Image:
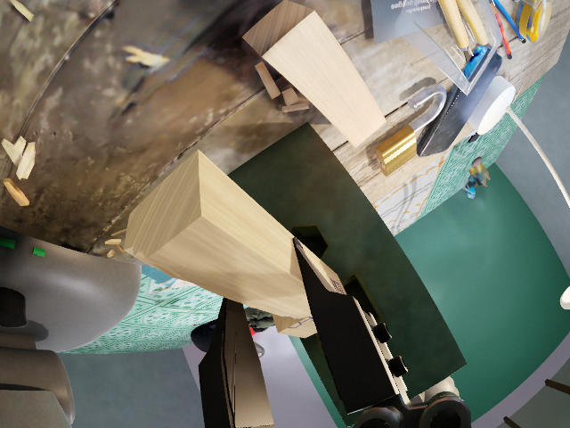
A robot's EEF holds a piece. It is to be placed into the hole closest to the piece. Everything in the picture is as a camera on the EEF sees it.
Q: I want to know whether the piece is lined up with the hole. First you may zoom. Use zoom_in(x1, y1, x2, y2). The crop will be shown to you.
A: zoom_in(170, 98, 500, 428)
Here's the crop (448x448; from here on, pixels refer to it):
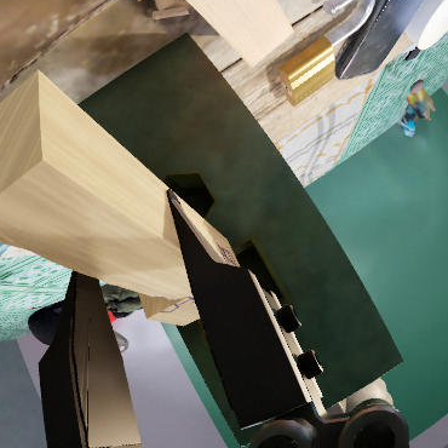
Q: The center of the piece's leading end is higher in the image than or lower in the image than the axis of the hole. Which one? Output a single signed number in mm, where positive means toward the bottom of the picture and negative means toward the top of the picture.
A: -4.0
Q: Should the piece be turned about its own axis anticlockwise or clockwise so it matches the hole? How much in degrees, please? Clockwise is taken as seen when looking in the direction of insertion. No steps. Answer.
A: Anticlockwise, 1.3°
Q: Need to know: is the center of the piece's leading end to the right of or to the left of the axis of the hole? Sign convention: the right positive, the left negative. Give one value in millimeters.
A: -8.5
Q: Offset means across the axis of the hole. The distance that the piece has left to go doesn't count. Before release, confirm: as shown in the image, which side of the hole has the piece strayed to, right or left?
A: Left
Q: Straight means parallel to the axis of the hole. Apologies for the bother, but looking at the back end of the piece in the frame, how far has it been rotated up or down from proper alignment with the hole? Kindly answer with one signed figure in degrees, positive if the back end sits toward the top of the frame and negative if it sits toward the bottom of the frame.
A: +12.1°
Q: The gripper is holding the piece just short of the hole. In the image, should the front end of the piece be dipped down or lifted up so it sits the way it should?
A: up
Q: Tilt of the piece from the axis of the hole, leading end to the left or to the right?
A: Right
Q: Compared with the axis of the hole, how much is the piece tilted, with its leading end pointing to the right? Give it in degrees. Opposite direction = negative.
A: 10.2
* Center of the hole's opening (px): [230, 291]
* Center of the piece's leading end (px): [205, 283]
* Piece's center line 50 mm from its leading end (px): [135, 248]
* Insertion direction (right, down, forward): [0.35, 0.32, 0.88]
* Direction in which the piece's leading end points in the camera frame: [0.50, 0.49, 0.72]
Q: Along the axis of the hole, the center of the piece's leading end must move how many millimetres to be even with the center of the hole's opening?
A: Unclear from nearly end-on: probably 0 to 14 mm. A side view would help.
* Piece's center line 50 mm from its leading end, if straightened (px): [164, 287]
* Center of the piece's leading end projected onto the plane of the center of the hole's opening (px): [209, 282]
